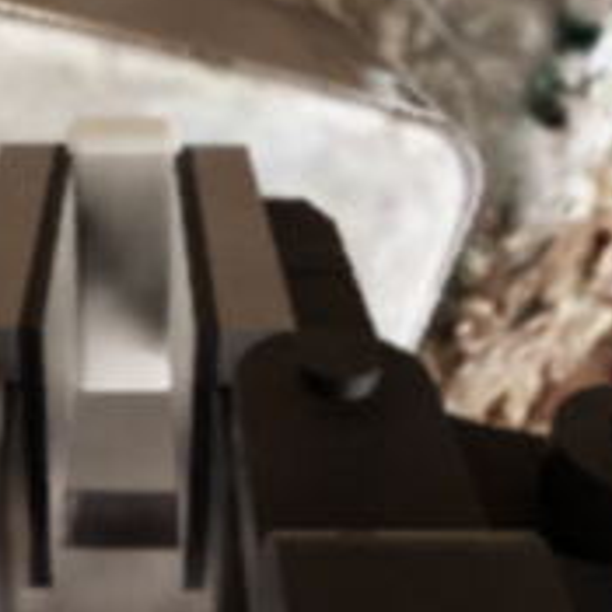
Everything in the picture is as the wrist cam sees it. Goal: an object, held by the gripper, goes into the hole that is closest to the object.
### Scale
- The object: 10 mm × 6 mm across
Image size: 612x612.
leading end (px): [123, 378]
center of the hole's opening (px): [128, 519]
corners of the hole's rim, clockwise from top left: [63, 492], [192, 492], [196, 548], [59, 547]
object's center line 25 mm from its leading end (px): [123, 155]
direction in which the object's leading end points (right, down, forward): [0.04, 0.77, 0.64]
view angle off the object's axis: 52°
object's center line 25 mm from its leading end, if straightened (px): [123, 141]
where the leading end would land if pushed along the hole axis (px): [123, 469]

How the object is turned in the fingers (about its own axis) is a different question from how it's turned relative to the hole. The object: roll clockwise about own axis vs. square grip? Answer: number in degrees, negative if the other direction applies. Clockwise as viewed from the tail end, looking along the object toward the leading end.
0

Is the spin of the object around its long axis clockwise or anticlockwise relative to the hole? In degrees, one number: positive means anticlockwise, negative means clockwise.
-1

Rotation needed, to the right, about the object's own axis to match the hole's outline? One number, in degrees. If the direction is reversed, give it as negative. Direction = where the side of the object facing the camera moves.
1

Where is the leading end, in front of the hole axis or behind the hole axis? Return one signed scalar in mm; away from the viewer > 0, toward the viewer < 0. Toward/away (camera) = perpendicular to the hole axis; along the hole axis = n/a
8.9

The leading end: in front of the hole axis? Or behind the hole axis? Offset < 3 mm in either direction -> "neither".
behind

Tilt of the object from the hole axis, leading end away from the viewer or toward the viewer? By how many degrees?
away, 8°

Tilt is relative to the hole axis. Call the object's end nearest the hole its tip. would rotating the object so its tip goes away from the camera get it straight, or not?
no
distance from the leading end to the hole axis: 8.9 mm
